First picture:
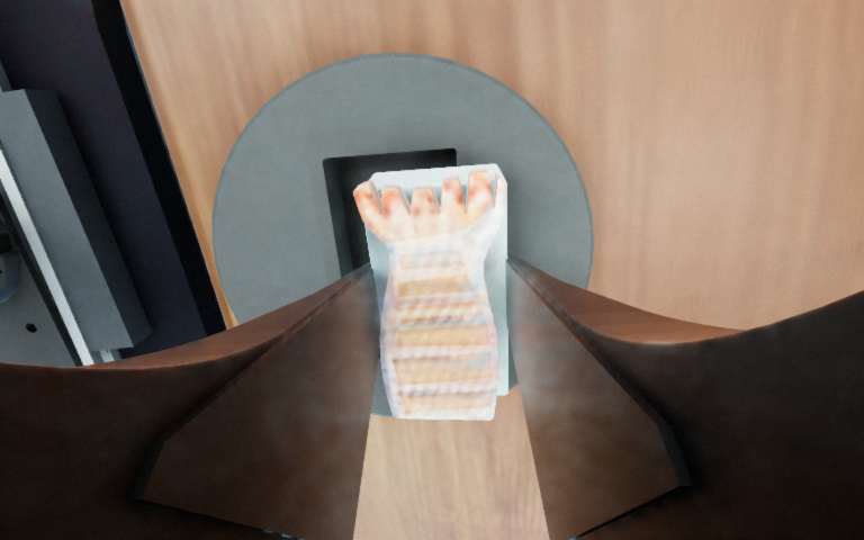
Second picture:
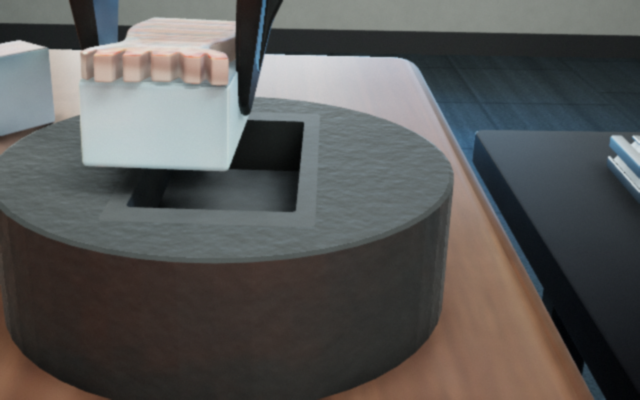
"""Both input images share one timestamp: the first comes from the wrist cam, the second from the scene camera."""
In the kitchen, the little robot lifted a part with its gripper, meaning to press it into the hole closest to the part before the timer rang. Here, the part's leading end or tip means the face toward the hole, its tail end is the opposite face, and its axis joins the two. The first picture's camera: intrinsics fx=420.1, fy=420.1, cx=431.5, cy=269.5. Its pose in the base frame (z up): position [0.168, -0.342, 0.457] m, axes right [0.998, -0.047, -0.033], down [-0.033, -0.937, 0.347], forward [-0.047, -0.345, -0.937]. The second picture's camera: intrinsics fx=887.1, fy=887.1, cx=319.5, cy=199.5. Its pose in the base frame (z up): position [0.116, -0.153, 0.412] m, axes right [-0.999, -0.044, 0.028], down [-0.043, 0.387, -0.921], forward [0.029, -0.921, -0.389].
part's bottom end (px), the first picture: (442, 271)
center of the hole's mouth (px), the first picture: (400, 264)
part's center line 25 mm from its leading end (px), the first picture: (441, 310)
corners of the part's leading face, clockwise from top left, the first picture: (372, 172), (497, 162), (501, 354), (399, 358)
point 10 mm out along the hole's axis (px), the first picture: (397, 274)
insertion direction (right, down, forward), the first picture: [0.03, -0.35, 0.94]
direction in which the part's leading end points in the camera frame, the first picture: [0.04, -0.42, 0.91]
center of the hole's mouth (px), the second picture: (226, 158)
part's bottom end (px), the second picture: (176, 136)
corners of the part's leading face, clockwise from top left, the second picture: (136, 108), (251, 112), (228, 173), (81, 167)
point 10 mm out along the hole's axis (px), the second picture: (226, 125)
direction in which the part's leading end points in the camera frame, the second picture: [-0.04, 0.95, 0.31]
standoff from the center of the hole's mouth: 6 mm
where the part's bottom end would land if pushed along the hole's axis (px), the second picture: (177, 155)
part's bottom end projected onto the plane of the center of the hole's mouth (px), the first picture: (443, 265)

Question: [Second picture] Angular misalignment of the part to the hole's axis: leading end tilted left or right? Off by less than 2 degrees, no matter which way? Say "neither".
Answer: neither

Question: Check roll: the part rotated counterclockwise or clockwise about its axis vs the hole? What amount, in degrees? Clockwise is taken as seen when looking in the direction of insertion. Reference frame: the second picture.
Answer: 0 degrees

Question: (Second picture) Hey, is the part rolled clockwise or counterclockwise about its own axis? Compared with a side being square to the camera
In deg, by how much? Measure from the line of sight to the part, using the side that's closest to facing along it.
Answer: clockwise, 9 degrees

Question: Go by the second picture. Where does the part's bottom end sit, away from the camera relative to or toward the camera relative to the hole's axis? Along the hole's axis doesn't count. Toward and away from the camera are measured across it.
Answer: away

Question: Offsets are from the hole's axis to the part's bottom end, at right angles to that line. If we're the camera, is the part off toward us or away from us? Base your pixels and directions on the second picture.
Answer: away from us

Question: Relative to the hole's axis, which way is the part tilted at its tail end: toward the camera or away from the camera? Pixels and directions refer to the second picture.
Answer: away

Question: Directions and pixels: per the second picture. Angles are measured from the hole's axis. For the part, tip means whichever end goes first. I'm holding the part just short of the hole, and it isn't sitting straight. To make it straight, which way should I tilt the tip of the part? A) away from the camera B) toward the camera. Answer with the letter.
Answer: A
